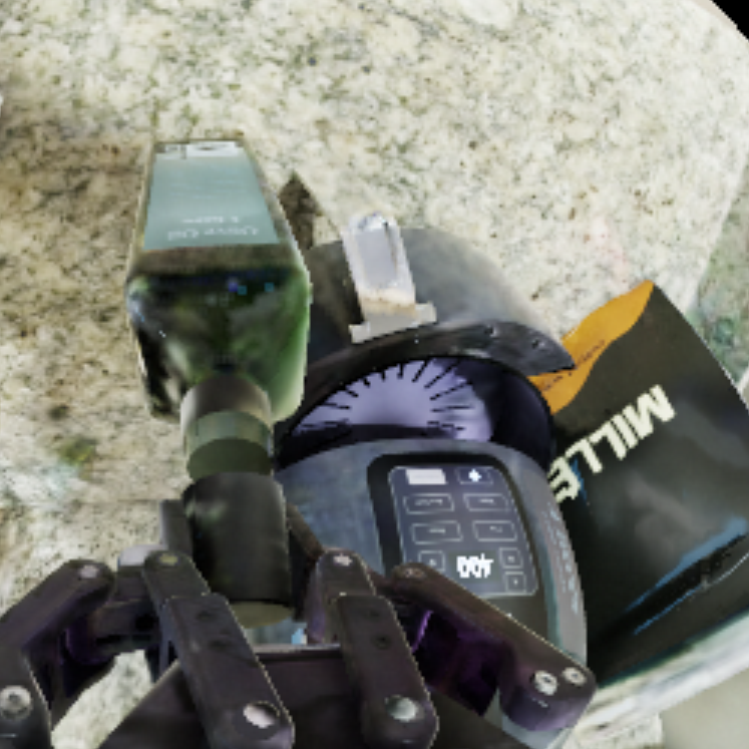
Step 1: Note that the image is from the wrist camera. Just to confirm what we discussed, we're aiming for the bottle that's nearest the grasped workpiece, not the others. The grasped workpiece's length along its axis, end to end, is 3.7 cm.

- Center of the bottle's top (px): [229, 467]
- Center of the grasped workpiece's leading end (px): [232, 497]
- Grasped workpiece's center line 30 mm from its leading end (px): [238, 592]
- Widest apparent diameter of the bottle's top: 86 px
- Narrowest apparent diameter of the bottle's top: 57 px
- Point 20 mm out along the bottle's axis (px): [232, 518]
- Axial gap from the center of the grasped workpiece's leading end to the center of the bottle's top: 13.3 mm
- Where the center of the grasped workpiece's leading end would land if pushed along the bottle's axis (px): [229, 464]
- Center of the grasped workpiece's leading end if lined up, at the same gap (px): [231, 500]
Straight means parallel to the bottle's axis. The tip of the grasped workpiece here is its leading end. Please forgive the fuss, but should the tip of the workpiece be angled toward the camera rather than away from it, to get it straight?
No
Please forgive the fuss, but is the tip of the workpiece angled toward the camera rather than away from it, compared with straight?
Yes
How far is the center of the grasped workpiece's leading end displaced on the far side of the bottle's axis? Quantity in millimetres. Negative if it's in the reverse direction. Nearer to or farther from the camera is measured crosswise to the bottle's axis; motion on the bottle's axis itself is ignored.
-1.6
